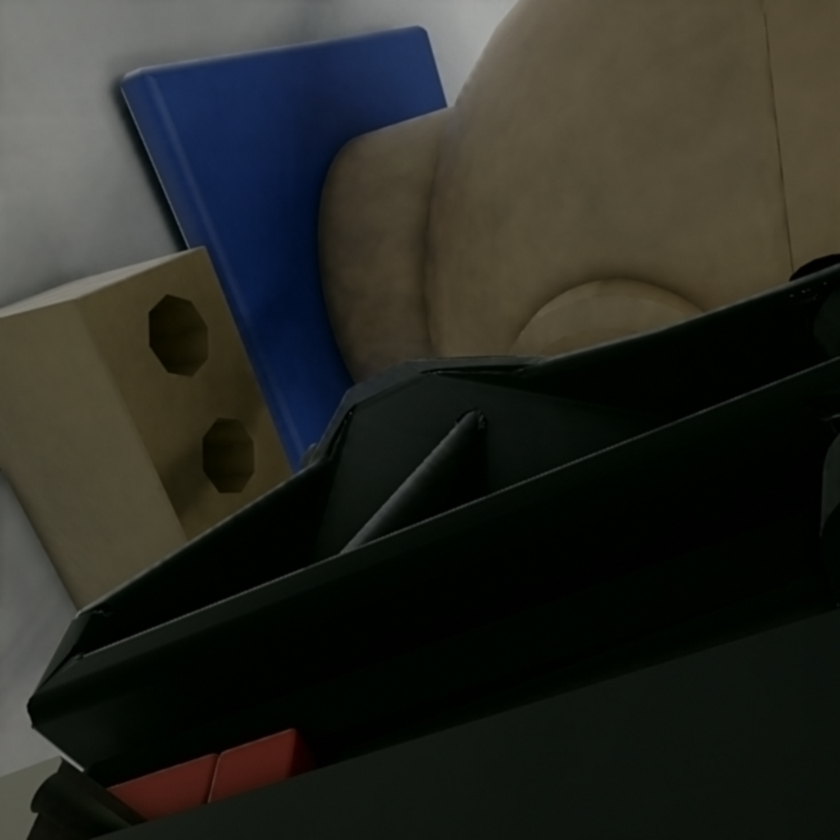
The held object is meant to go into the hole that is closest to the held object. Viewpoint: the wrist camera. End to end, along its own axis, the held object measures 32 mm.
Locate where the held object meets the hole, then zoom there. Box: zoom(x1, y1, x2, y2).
zoom(170, 390, 330, 550)
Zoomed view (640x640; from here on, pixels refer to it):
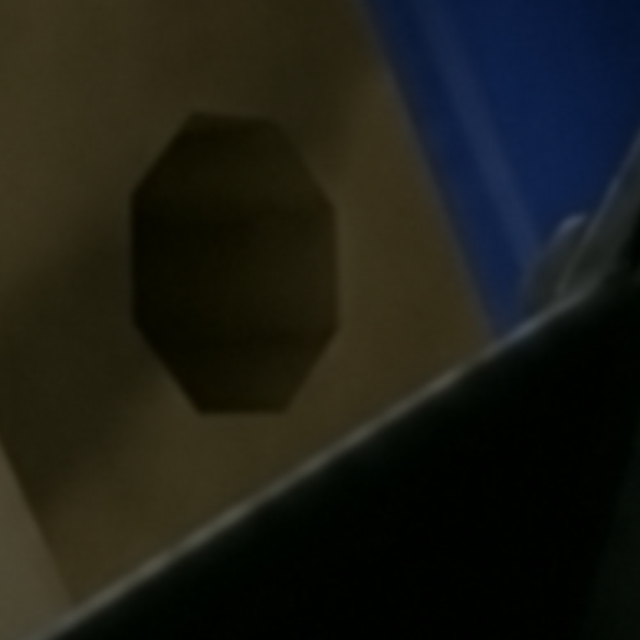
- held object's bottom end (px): (533, 303)
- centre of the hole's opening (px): (238, 264)
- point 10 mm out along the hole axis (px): (418, 246)
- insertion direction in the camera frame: [-0.88, 0.10, 0.47]
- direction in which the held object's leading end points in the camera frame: [-0.83, 0.27, 0.48]
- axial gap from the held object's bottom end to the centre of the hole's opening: 12 mm
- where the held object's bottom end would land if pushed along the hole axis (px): (322, 322)

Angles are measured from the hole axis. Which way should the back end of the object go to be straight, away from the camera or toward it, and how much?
Away from the camera, 1.9 degrees.

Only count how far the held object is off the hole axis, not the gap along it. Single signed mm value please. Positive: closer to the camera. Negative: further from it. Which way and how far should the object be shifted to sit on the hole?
5

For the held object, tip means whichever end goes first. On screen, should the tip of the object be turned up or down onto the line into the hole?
up

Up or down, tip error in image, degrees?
Down 10.1°
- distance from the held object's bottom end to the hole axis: 6 mm
